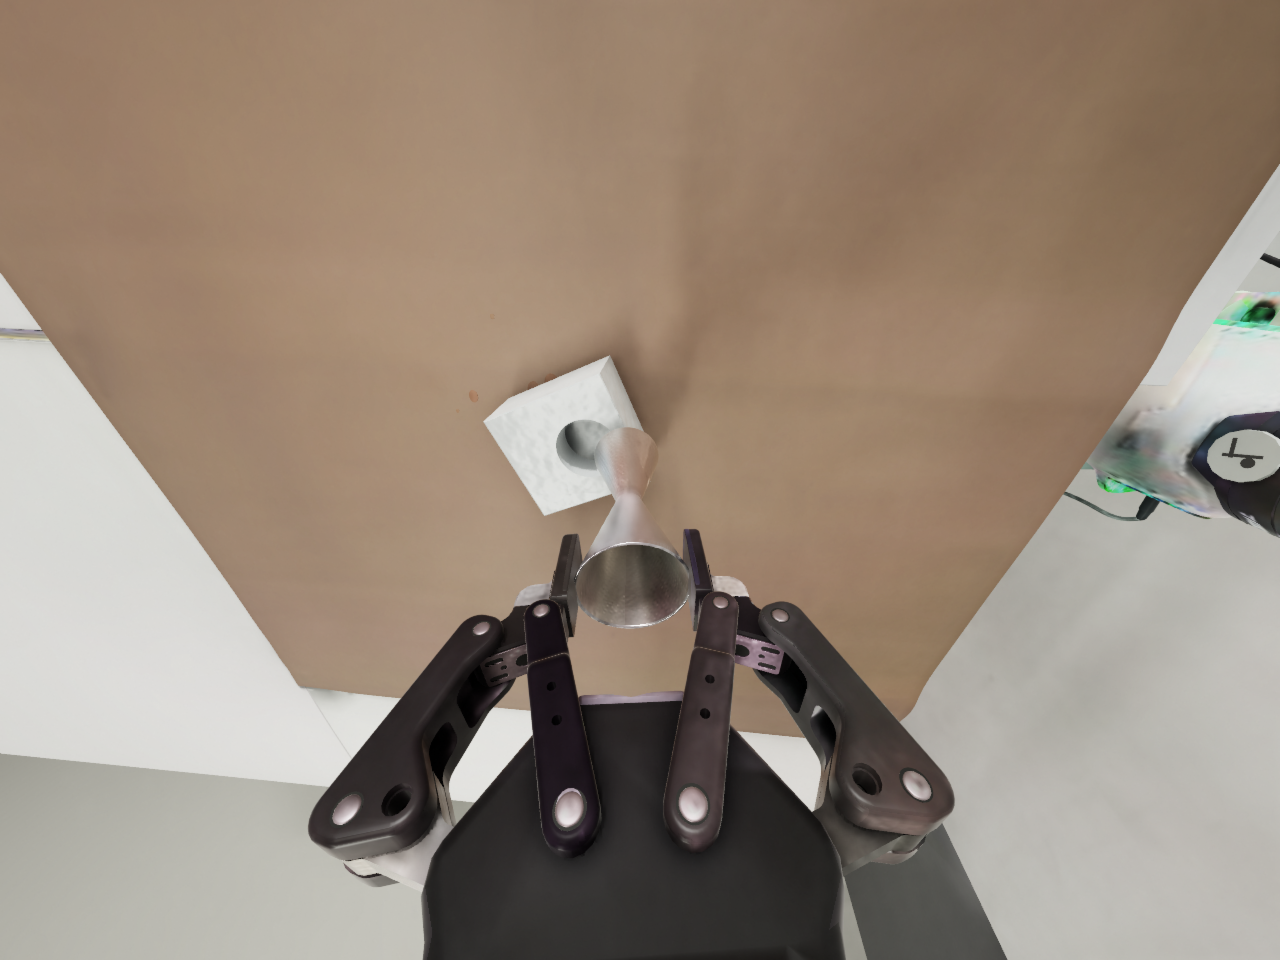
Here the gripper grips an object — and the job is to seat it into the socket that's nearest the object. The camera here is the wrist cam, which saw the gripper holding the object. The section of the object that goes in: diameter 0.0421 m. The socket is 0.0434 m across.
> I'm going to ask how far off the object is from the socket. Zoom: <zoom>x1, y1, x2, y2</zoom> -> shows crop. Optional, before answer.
<zoom>520, 390, 760, 630</zoom>
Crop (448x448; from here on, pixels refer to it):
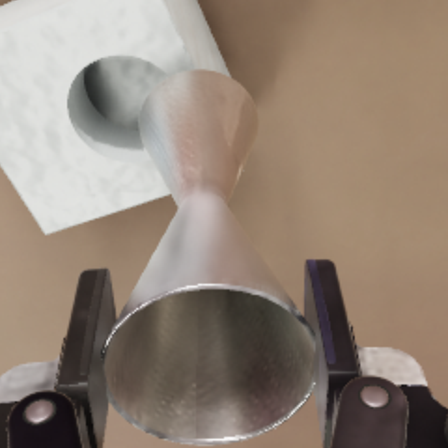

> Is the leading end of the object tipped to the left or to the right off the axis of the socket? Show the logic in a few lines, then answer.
Leading end at (199, 124)
50 mm back along its center line: (202, 202)
If it were straight, that would be at (182, 202)
The difference has a component of 19.0 px to the right
At about 3.4 px/mm, that's 19.0 / 3.4 = 5.6 mm
Its rear end leans asin(5.6 / 50) = 6° that way, so its leading end points to the left
Final answer: Left

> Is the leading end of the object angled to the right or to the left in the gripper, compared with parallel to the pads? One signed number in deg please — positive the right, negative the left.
-2

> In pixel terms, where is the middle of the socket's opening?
(126, 111)

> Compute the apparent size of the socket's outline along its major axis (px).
120

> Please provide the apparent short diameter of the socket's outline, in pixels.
104

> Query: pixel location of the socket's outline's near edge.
(140, 58)

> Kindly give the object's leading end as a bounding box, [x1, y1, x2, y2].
[138, 69, 258, 175]

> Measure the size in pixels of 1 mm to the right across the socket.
2.8

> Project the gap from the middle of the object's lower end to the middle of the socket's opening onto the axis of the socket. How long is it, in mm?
9.2 mm

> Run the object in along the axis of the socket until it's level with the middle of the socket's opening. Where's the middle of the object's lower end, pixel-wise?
(201, 113)
